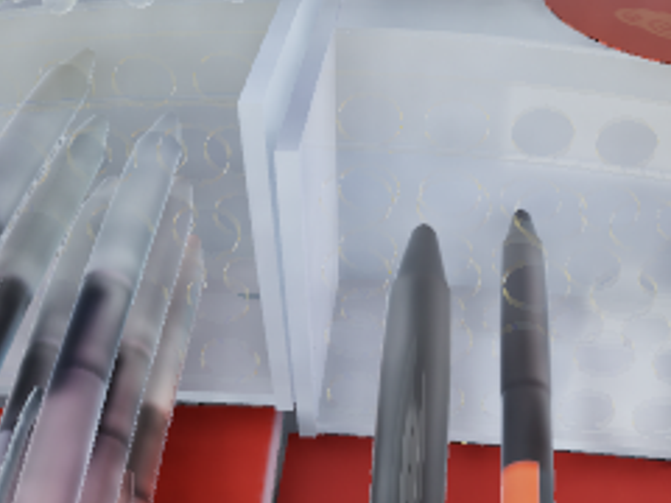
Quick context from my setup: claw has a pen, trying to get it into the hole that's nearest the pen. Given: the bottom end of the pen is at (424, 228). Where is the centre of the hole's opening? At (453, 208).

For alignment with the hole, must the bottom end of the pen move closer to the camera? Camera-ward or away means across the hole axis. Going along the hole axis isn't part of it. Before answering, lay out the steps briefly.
Leading end at (424, 228), hole at (453, 208)
Gap along the axis ≈ 10.4 mm
Pushed straight in, it lands at (426, 192)
Its miss has a component of 14.1 px closer to the camera
Scale that way ≈ 4.55 px/mm
Offset = 14.1 / 4.55 = 3.1 mm
Answer: no
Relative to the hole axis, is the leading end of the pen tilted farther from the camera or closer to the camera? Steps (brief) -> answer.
Leading end at (424, 228)
30 mm back along its center line: (414, 386)
If it were straight, that would be at (415, 356)
The difference has a component of 33.9 px farther from the camera
At about 4.69 px/mm, that's 33.9 / 4.69 = 7.2 mm
Its back end leans asin(7.2 / 30) = 14° that way, so its leading end points closer to the camera
Answer: closer
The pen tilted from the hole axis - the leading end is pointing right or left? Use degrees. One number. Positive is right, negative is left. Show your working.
Leading end at (424, 228)
30 mm back along its center line: (414, 386)
If it were straight, that would be at (415, 356)
The difference has a component of 0.8 px left
At about 6.93 px/mm, that's 0.8 / 6.93 = 0.1 mm
Its back end leans asin(0.1 / 30) = 0° that way
Answer: 0
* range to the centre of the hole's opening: 15.5 cm
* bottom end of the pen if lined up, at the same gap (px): (452, 244)
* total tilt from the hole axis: 14 deg
